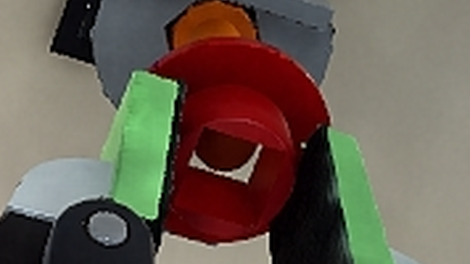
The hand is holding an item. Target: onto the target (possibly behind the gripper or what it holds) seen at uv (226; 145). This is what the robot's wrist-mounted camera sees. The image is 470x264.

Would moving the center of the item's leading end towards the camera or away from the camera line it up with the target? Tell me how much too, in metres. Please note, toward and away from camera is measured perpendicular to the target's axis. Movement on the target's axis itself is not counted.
away, 0.002 m
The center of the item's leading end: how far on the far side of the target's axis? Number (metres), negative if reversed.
-0.002
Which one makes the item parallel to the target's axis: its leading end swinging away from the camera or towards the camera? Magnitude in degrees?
0°
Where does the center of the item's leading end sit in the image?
[224, 136]
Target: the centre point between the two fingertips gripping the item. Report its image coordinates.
[231, 146]
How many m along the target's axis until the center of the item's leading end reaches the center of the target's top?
0.000 m
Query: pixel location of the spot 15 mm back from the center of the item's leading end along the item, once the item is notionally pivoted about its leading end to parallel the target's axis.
[229, 176]
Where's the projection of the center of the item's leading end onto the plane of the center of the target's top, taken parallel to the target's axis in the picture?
[224, 135]
